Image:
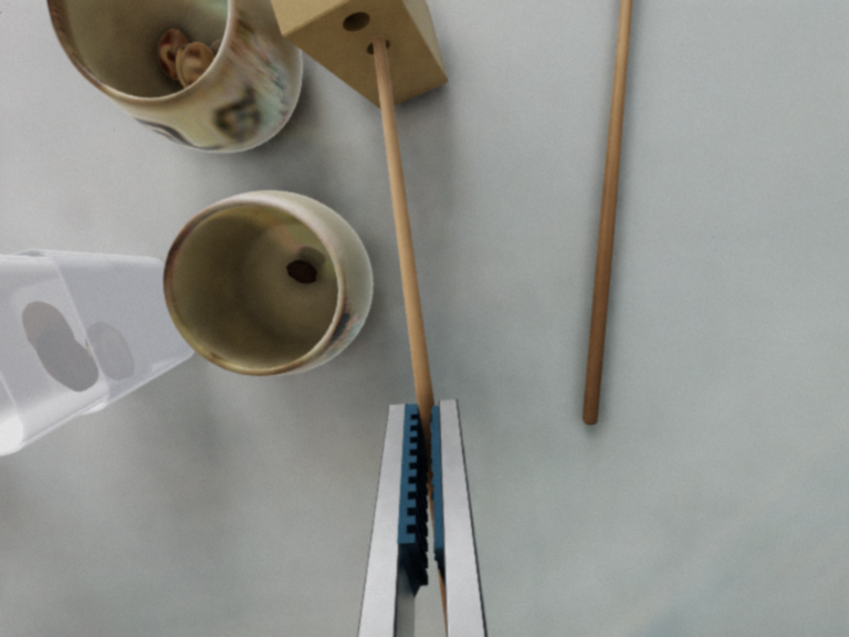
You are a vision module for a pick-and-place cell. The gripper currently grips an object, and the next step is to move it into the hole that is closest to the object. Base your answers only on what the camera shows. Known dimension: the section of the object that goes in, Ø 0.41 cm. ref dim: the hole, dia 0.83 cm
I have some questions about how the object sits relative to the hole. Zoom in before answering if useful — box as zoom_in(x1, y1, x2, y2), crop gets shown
zoom_in(320, 0, 460, 140)
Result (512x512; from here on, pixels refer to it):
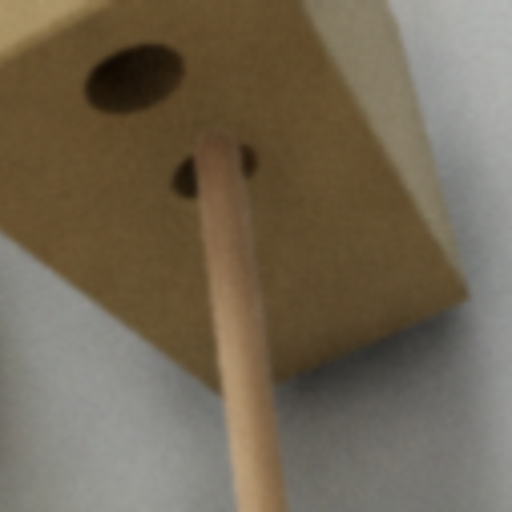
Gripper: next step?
Tilt the object's rear end 9.5 deg to the right and 3.1 deg away from the viewer, pivoting on its leading end. Move the object 5 mm to the left and 3 mm toward the viewer. Then push it straight in.
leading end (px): [214, 134]
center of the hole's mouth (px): [135, 80]
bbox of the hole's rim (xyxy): [84, 44, 184, 113]
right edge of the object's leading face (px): [237, 130]
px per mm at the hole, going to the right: 12.5
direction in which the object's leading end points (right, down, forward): [-0.13, -0.99, -0.12]
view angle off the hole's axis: 61.4 deg
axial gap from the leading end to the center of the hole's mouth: 4 mm
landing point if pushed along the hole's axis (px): [199, 80]
